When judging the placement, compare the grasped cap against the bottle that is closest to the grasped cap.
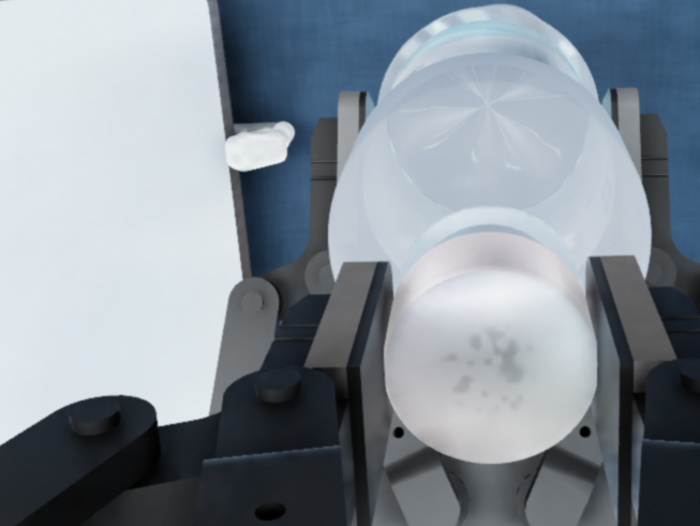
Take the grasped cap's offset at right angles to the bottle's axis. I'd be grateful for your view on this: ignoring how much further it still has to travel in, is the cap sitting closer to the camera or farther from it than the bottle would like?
closer

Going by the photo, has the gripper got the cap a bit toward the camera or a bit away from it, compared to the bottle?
A bit toward the camera, 2.8 mm.

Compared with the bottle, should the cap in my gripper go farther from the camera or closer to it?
It should go farther from the camera.
